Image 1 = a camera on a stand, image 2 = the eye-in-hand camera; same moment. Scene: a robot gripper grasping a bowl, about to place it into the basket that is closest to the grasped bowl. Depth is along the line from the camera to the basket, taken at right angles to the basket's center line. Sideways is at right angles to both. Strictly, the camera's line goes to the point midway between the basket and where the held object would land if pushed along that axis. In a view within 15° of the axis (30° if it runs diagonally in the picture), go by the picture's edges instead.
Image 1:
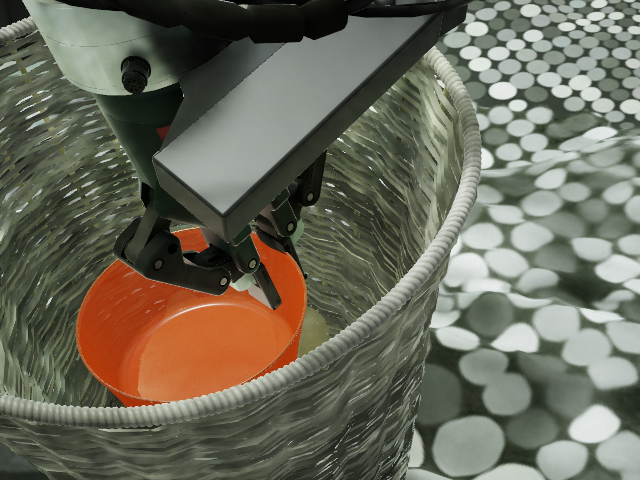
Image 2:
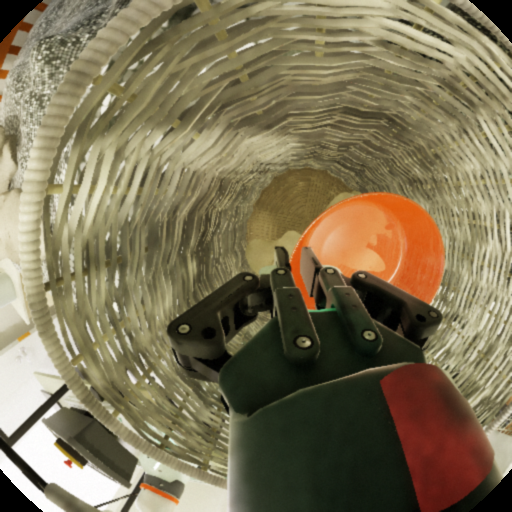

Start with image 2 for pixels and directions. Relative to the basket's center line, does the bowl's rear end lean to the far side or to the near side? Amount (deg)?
far side, 7 deg
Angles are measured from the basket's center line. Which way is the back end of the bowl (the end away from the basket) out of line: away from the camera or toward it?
Away from the camera
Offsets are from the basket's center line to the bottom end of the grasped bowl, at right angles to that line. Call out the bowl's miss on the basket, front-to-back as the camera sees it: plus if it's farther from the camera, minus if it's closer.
-2.1 mm
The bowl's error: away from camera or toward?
Toward the camera.
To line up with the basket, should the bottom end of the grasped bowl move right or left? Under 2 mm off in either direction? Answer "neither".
left
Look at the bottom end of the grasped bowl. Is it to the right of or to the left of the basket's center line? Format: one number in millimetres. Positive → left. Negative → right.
-21.7
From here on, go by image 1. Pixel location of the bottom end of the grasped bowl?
[209, 365]
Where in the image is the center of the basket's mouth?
[216, 344]
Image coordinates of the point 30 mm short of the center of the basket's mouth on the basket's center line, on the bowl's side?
[211, 308]
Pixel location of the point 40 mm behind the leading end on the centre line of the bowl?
[193, 316]
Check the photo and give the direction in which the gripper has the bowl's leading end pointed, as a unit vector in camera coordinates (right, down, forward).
[0.12, 0.71, 0.69]
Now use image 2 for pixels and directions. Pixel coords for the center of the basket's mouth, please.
[333, 266]
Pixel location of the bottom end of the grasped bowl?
[355, 255]
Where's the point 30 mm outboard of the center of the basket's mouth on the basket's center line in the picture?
[338, 279]
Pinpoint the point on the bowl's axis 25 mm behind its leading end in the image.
[364, 268]
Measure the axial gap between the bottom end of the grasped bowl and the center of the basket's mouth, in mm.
8.2 mm
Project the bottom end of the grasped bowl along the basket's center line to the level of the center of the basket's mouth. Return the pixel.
[353, 253]
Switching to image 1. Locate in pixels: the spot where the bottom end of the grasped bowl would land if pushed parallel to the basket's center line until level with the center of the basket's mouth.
[210, 375]
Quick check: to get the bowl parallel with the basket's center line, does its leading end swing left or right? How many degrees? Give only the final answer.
left, 6 deg
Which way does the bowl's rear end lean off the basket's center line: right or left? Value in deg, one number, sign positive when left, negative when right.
6
